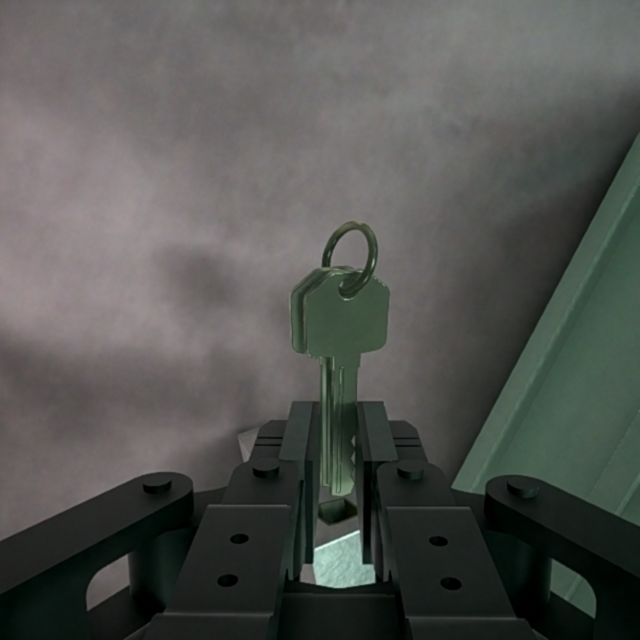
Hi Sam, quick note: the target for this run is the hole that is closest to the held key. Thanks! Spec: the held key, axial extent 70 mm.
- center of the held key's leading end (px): (335, 490)
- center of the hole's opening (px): (335, 510)
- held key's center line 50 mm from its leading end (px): (338, 310)
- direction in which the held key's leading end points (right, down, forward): [0.00, 0.92, 0.38]
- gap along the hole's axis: 8.2 mm
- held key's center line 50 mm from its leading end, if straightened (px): (306, 311)
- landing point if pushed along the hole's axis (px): (340, 516)
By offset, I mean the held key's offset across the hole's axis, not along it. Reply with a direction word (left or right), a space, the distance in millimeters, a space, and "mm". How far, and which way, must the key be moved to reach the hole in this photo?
left 1.0 mm
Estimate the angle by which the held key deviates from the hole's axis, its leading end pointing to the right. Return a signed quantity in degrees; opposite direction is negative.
-8.5
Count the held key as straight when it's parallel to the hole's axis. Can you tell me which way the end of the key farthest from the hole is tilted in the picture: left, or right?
Right
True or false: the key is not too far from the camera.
True
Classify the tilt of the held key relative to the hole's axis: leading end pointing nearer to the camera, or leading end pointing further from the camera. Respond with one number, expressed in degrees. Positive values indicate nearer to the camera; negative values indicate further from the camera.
-1.4
